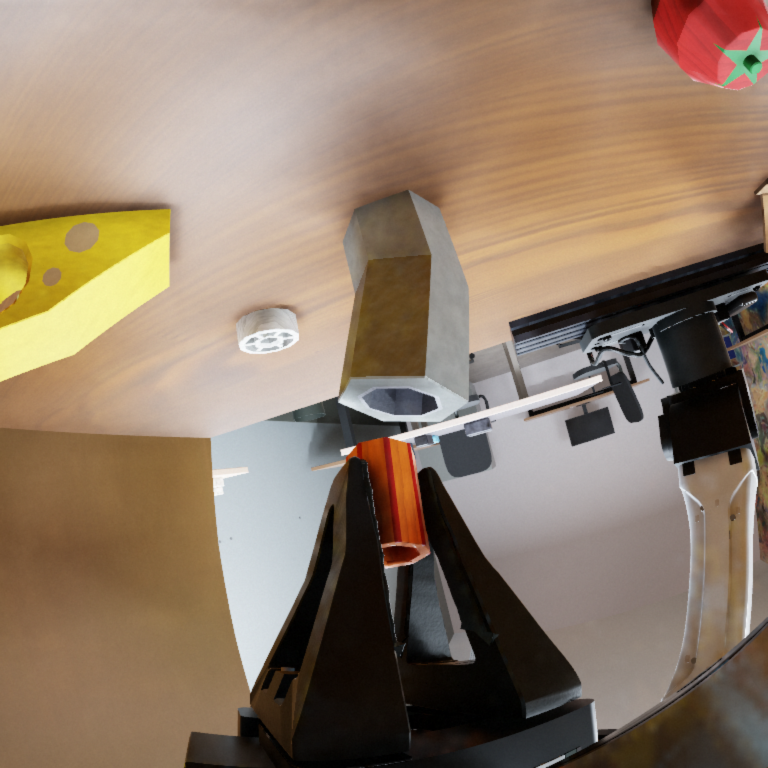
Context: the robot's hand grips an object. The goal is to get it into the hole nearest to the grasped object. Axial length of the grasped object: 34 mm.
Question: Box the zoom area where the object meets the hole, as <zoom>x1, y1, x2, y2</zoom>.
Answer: <zoom>250, 320, 520, 590</zoom>
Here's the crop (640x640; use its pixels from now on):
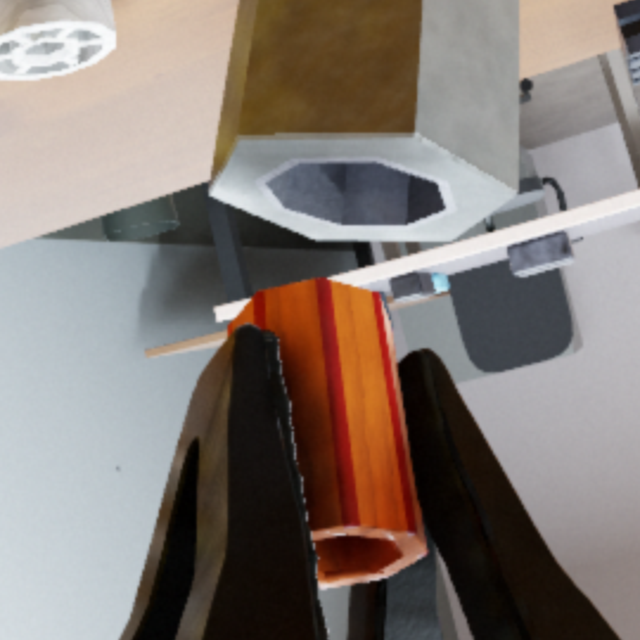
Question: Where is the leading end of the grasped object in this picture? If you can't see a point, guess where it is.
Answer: (310, 325)
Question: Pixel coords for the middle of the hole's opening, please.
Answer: (356, 196)
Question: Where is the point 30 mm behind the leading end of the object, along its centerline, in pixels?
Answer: (331, 529)
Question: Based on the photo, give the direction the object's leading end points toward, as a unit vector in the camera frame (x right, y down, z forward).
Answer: [-0.09, -0.71, 0.70]
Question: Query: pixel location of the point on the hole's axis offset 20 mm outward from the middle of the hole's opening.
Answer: (343, 345)
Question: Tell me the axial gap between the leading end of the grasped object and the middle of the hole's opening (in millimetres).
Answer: 15.4 mm
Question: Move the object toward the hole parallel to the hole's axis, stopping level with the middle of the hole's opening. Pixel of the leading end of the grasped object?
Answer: (321, 219)
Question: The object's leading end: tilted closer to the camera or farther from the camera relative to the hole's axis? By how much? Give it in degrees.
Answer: Farther, 21°
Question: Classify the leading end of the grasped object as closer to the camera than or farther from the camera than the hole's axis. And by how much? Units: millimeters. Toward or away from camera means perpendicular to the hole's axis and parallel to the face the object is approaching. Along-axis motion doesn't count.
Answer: Farther, 10.5 mm
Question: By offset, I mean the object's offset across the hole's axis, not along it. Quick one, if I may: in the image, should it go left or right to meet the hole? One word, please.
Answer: right
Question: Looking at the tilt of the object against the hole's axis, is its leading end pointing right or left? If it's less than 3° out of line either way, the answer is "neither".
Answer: Left
